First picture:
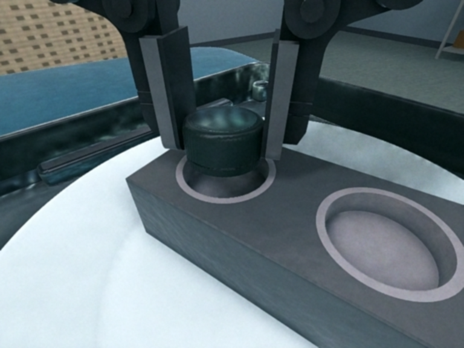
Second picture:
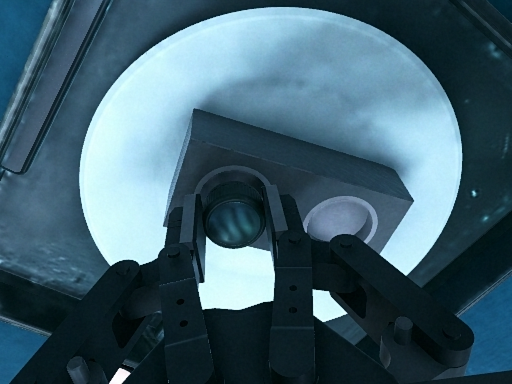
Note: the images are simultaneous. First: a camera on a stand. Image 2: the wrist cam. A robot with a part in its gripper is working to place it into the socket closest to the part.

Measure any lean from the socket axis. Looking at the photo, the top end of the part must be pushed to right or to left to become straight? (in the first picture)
left
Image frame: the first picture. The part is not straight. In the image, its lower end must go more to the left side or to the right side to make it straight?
right
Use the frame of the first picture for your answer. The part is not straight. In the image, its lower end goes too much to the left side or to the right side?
left
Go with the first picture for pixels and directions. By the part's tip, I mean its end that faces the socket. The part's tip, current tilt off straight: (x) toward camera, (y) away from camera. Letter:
x
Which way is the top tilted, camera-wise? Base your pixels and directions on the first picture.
Away from the camera.
